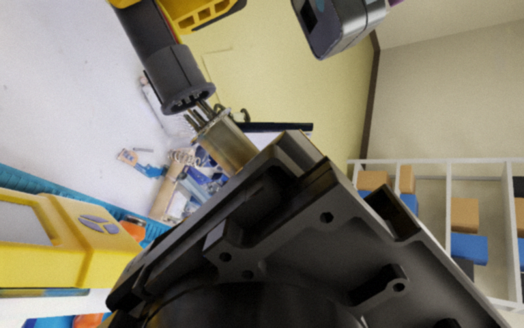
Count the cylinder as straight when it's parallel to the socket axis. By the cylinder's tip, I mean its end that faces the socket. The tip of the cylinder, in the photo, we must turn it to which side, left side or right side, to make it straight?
right

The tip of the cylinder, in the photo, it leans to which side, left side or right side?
left
